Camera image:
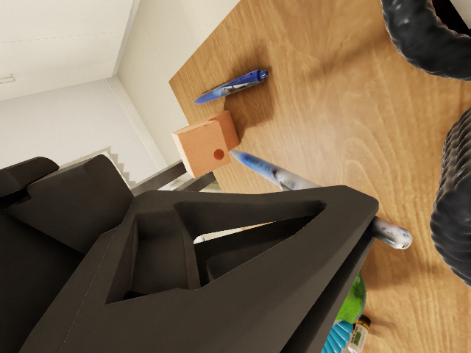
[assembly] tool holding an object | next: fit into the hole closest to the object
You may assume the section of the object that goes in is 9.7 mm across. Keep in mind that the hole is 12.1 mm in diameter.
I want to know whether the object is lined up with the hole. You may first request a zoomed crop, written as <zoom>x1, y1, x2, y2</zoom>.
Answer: <zoom>180, 100, 280, 200</zoom>
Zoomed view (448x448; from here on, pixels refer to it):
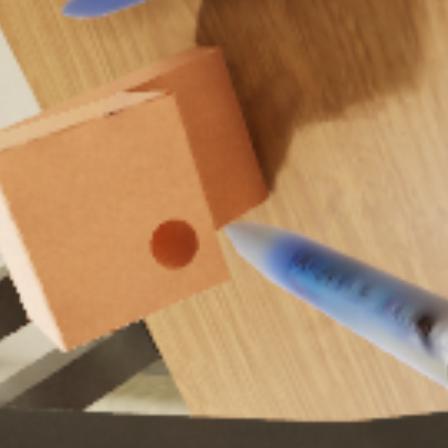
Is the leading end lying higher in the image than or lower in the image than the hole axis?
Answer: Higher
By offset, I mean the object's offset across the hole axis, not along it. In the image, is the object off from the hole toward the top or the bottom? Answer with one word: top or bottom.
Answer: top
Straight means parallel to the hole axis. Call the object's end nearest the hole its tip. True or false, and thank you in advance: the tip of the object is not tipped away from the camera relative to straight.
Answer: False
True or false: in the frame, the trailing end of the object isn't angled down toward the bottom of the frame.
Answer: False
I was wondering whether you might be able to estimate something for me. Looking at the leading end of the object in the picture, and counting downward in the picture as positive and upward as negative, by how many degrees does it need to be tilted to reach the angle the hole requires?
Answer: +4°
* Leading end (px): [229, 228]
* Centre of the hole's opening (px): [174, 244]
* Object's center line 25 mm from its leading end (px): [273, 251]
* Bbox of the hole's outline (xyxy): [150, 218, 198, 269]
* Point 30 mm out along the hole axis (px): [226, 264]
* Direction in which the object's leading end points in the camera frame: [-0.34, -0.29, 0.89]
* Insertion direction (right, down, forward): [-0.43, -0.24, 0.87]
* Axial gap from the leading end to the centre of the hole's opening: 29.0 mm
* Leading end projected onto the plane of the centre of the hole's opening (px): [179, 213]
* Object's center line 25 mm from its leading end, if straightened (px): [285, 244]
